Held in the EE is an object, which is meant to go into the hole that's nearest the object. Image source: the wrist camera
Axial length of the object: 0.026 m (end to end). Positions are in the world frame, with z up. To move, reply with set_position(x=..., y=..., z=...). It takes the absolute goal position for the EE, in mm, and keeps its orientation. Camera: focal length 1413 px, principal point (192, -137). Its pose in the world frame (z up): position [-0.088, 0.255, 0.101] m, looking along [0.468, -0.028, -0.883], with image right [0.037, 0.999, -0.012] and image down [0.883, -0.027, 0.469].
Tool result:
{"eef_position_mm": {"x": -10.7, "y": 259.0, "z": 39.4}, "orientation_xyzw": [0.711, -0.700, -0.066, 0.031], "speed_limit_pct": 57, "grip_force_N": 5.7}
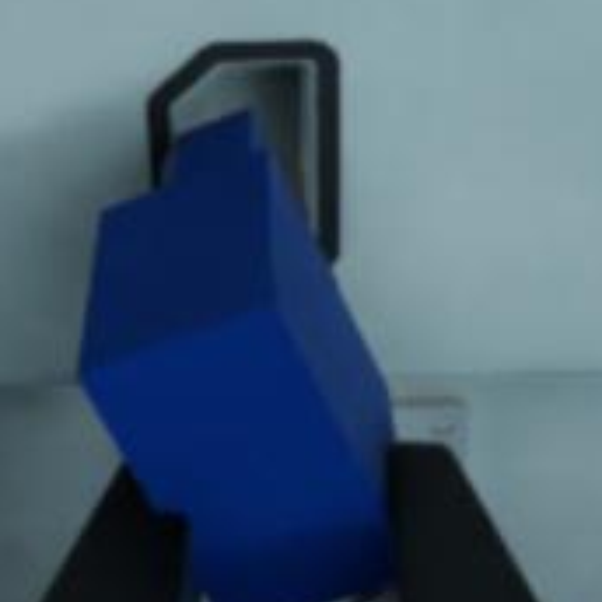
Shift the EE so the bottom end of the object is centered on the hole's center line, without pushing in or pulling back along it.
set_position(x=-10.9, y=259.1, z=39.4)
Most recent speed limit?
57%
